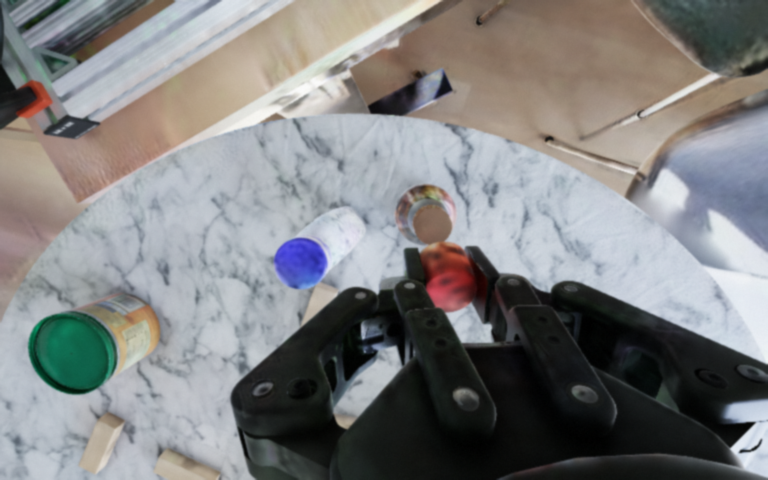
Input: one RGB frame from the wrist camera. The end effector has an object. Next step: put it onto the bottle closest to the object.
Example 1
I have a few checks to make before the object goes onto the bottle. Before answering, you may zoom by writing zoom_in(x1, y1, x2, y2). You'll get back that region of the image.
zoom_in(360, 170, 490, 300)
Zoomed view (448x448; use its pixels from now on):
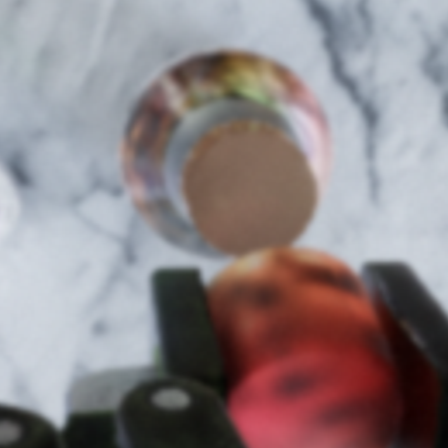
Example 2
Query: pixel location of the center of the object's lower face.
(279, 321)
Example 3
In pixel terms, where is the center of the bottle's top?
(252, 195)
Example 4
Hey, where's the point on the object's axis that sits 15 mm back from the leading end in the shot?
(300, 390)
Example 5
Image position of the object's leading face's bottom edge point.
(269, 391)
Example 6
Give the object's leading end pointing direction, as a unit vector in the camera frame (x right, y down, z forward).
[-0.04, -0.55, 0.84]
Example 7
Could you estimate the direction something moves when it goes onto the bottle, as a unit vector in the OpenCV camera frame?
[0.07, -0.15, 0.99]
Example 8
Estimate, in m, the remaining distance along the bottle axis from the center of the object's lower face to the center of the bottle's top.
Can't tell exactly from nearly end-on: roughly 0.0190 to 0.0390 m. A side view would settle it.
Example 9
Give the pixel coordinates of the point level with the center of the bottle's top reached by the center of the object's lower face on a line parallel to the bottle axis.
(263, 286)
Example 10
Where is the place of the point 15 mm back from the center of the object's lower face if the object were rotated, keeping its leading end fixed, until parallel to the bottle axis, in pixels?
(291, 347)
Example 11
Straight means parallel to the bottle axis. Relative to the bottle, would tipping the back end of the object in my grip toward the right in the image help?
No
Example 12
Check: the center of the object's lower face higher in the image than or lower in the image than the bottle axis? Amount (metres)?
0.0150 m lower
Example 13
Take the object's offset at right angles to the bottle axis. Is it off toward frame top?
No
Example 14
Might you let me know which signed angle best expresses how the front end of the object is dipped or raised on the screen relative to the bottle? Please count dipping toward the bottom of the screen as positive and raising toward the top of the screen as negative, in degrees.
-24.3°
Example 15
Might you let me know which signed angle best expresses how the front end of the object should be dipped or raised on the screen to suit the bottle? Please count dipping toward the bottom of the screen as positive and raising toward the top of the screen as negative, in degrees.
+24.3°
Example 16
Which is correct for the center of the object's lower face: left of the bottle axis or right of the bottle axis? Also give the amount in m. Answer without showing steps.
0.0022 m right
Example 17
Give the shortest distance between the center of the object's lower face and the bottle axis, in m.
0.0151
